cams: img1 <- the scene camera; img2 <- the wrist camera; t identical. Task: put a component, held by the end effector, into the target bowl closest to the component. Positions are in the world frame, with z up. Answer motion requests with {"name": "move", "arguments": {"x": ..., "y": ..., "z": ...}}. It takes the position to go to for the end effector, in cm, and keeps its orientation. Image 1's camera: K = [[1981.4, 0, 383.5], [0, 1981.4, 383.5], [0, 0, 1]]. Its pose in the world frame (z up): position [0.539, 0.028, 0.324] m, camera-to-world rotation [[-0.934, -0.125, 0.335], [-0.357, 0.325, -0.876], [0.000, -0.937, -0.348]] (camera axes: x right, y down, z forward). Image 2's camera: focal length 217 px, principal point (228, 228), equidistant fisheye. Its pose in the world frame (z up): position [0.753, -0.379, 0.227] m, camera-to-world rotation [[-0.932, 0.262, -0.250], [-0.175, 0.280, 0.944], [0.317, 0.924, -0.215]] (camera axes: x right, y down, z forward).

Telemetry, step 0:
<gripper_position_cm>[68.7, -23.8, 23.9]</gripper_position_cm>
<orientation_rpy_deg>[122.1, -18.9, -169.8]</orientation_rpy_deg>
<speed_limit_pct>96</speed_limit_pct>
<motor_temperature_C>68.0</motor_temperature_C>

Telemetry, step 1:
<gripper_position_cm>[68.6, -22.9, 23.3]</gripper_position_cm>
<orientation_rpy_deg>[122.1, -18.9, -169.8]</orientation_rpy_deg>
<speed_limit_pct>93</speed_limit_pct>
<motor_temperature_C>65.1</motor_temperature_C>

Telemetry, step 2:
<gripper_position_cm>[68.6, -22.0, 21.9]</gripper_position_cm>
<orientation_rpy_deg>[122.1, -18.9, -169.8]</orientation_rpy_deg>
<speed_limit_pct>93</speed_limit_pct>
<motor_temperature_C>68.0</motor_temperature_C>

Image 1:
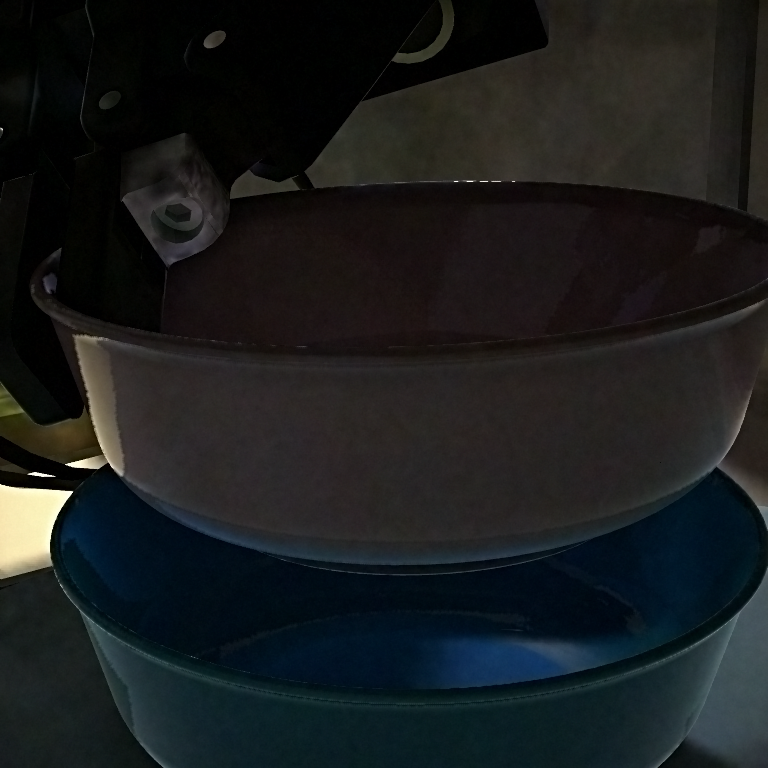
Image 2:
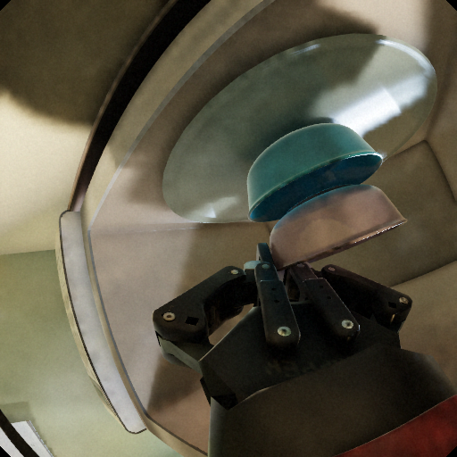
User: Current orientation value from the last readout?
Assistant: [122.1, -18.9, -169.8]

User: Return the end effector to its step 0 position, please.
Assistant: {"name": "move", "arguments": {"x": 68.7, "y": -23.8, "z": 23.9}}

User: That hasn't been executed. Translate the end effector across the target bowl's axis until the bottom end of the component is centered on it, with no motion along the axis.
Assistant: {"name": "move", "arguments": {"x": 69.1, "y": -22.7, "z": 21.9}}
